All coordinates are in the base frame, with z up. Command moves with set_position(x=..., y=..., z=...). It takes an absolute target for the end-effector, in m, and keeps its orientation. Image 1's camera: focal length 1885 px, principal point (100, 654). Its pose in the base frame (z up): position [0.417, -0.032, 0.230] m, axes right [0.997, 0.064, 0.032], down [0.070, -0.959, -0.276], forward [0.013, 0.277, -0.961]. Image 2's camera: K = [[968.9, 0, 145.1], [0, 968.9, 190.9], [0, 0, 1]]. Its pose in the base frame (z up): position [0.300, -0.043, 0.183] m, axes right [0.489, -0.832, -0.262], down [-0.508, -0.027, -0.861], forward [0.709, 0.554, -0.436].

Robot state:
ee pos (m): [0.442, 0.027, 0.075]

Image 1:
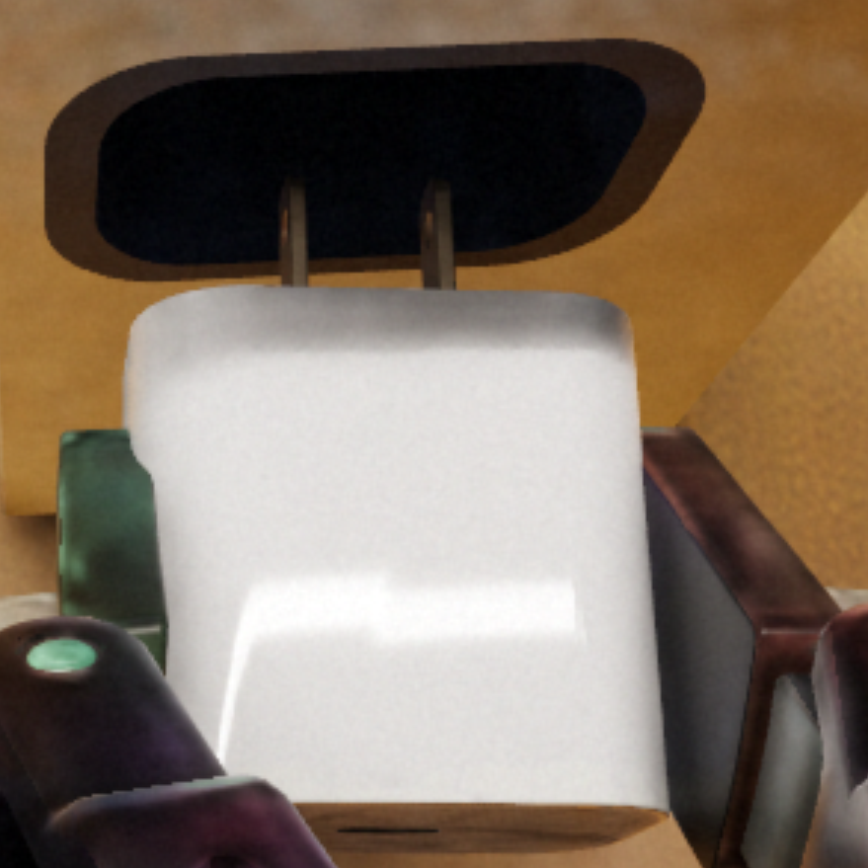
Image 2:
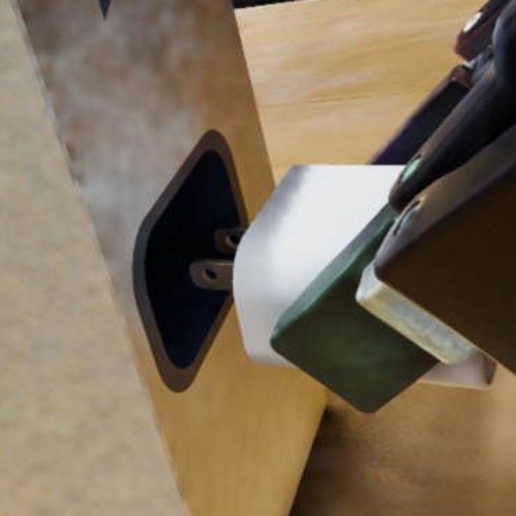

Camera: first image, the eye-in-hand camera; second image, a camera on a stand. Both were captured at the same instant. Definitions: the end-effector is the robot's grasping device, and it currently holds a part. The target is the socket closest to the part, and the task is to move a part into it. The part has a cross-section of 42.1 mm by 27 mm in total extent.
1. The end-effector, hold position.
set_position(x=0.442, y=0.027, z=0.075)
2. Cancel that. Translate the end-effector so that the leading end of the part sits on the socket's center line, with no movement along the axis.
set_position(x=0.442, y=0.027, z=0.075)
